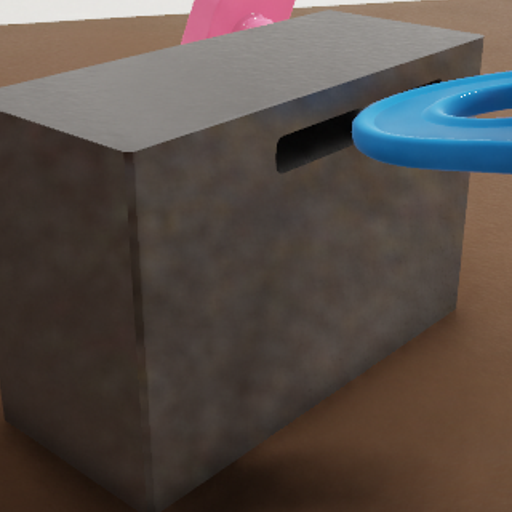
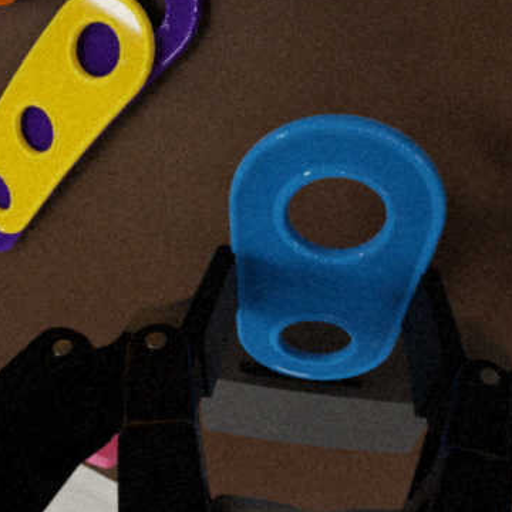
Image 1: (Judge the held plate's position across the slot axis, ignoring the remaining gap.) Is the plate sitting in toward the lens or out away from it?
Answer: in

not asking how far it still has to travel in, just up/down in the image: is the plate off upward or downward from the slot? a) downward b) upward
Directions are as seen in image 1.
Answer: b

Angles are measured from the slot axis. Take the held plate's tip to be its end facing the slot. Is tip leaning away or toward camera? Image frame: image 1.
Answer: away

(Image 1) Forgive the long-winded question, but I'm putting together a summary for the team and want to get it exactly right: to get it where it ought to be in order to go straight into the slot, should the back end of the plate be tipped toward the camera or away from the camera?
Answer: Away

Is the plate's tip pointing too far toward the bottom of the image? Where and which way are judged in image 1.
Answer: Yes

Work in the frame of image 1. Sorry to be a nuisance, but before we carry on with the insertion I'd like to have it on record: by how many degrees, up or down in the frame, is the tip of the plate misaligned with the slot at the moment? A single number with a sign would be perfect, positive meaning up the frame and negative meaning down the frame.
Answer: -11°

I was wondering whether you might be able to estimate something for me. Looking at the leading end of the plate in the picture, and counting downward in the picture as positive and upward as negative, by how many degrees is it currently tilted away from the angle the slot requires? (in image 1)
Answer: +11°
